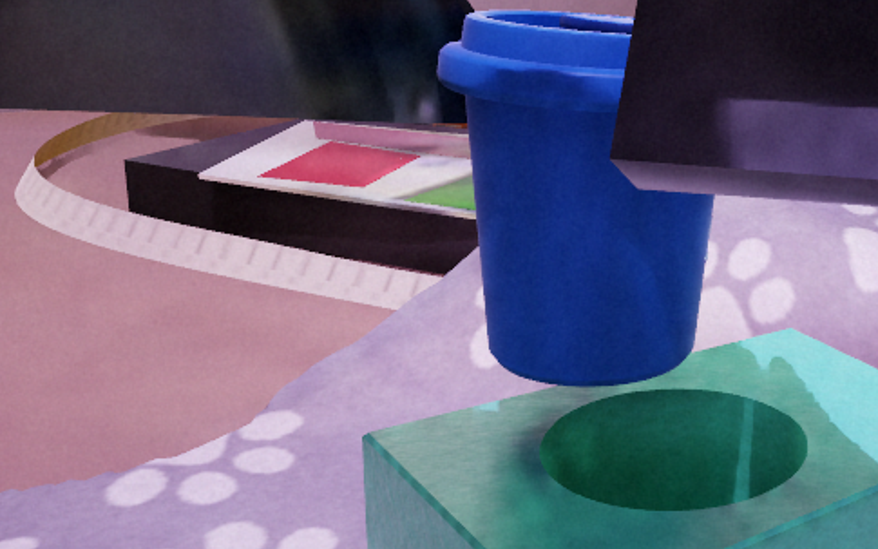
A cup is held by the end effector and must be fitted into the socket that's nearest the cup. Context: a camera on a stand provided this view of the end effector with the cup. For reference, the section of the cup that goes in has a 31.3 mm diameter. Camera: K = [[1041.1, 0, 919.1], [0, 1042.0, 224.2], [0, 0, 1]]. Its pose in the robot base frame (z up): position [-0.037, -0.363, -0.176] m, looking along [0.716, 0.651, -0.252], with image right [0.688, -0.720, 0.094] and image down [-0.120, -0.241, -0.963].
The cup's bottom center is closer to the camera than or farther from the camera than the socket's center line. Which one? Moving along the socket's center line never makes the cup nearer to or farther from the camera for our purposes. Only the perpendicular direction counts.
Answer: farther

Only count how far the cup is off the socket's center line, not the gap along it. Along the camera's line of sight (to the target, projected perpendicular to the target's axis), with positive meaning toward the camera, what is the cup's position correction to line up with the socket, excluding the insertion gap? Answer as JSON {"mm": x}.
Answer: {"mm": 12.3}

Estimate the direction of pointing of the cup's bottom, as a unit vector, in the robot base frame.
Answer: [-0.01, -0.01, -1.00]

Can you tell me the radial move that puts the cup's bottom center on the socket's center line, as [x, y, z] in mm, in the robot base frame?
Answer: [2.9, -16.4, 0.0]

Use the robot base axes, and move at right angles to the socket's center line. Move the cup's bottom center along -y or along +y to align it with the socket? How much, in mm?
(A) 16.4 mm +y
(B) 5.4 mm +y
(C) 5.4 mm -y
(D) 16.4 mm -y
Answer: D

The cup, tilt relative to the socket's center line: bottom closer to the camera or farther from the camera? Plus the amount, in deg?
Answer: closer, 1°

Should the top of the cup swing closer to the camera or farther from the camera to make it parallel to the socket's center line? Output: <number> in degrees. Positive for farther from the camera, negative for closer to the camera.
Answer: -1

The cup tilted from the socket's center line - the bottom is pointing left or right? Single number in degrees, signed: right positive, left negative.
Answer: 0
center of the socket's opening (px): (677, 442)
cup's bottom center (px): (594, 351)
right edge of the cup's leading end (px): (694, 351)
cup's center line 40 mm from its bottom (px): (601, 60)
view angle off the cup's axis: 69°
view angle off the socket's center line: 63°
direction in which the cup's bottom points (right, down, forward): [-0.10, 0.97, 0.24]
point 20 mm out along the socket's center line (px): (683, 298)
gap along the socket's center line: 7.9 mm
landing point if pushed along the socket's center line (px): (593, 403)
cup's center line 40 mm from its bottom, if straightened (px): (598, 61)
